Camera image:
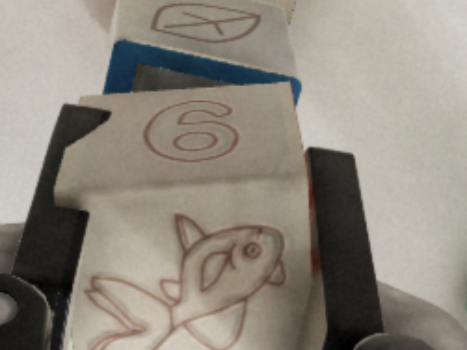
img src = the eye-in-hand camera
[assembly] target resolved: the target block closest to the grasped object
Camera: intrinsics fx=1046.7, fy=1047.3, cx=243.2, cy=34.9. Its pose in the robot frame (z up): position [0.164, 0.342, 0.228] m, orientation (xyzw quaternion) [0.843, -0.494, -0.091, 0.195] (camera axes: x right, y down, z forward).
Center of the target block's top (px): (188, 142)
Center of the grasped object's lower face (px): (193, 179)
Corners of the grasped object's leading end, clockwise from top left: (80, 93), (289, 79), (298, 259), (102, 272)
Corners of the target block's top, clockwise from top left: (114, 38), (306, 81), (256, 235), (76, 200)
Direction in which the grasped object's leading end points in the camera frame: [-0.04, -0.33, 0.94]
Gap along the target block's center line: 10.2 mm
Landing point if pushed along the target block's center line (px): (193, 143)
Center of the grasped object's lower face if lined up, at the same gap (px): (188, 177)
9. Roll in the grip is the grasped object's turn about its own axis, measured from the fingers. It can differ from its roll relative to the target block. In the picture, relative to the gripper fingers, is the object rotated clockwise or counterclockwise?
It's rotated counterclockwise.
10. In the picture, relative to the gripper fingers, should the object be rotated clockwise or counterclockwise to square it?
It should be rotated clockwise.
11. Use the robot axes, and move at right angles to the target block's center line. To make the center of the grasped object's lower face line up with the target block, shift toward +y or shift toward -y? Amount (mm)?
+y, 0.8 mm
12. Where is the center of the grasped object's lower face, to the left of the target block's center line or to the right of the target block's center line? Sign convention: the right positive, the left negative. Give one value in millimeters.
+0.7
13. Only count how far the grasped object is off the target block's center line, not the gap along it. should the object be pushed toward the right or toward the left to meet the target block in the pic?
toward the left
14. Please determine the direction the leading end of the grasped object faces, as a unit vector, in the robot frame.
[-0.08, -0.05, -1.00]
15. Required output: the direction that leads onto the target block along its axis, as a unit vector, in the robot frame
[0.00, 0.00, -1.00]
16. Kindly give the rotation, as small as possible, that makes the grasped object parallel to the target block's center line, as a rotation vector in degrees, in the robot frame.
[3, -4, 0]
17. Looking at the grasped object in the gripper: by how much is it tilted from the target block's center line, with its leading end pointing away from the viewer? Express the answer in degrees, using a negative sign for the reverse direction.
+5
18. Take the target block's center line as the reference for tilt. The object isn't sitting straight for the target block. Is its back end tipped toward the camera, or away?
Toward
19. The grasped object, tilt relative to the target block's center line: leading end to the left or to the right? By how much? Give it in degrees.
0 deg
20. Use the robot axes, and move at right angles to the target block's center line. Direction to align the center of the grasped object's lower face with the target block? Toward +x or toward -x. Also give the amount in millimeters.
-x, 0.1 mm
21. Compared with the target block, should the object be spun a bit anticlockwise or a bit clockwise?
clockwise
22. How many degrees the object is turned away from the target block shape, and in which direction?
18° counterclockwise
